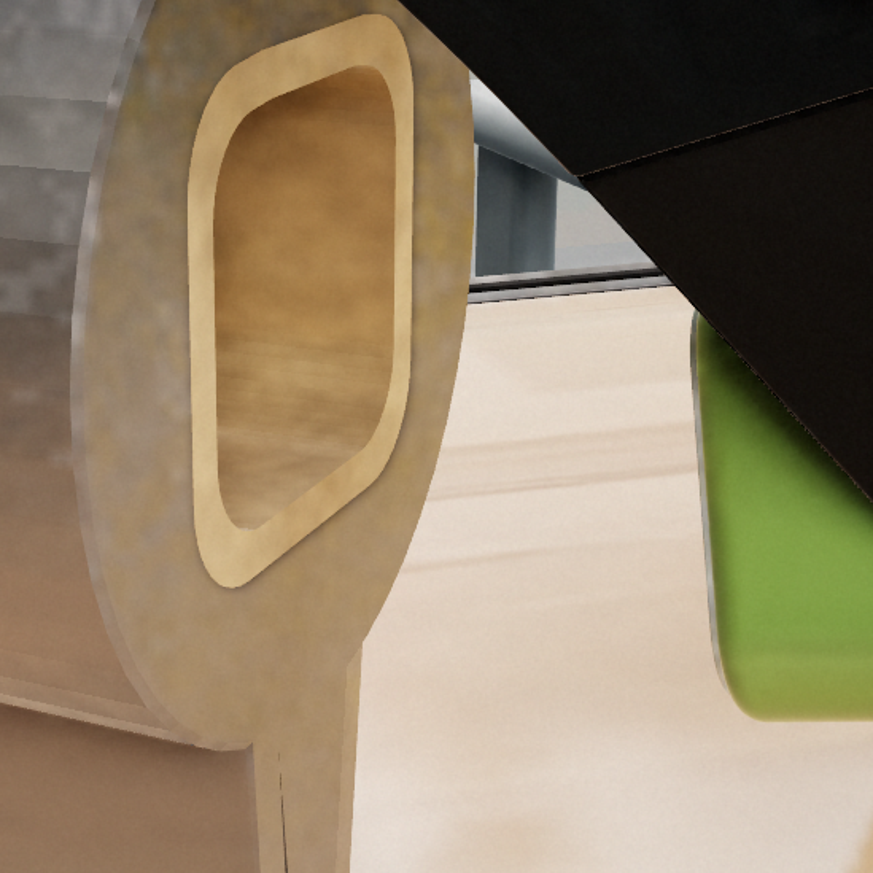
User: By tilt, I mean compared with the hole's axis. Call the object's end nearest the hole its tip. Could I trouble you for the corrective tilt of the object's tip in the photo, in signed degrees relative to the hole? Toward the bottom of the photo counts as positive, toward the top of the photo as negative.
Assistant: -12°
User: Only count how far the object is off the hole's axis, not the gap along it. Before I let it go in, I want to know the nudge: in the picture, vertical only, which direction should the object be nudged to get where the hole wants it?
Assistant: Up
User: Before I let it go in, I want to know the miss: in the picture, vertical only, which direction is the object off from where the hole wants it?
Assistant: Down
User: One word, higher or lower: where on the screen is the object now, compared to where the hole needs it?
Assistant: lower
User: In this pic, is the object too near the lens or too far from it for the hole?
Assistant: Too near
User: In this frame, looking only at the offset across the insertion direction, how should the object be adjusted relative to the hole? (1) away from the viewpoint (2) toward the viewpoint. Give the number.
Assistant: 1
